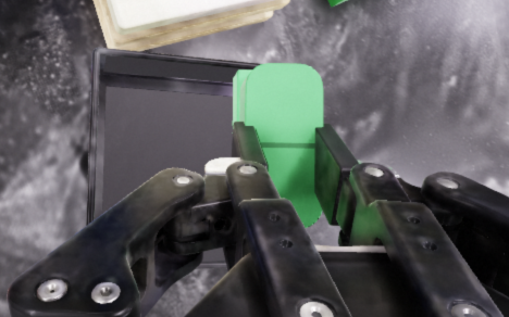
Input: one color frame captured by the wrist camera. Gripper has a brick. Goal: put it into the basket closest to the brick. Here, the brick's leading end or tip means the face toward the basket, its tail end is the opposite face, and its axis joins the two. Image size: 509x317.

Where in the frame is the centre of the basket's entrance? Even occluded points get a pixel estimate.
(200, 162)

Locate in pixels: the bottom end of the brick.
(266, 147)

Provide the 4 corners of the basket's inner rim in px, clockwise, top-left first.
(99, 53), (295, 70), (292, 261), (90, 268)

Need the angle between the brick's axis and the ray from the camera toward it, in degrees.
10

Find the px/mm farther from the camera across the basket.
1.9

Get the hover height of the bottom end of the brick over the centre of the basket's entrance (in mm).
36.9

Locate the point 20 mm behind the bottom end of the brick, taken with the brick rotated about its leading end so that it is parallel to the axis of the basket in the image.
(287, 146)

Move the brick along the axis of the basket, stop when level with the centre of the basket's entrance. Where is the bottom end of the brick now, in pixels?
(238, 149)

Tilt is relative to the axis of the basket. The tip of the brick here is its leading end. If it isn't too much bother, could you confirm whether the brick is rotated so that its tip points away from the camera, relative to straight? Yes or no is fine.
Yes

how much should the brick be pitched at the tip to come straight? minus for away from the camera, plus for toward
+14°

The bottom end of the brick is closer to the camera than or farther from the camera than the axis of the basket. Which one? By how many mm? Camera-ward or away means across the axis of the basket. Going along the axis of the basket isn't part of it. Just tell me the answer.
20.7 mm farther

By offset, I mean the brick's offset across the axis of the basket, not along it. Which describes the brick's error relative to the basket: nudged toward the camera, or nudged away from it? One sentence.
It's nudged away from the camera.

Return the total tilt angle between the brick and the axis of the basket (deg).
14
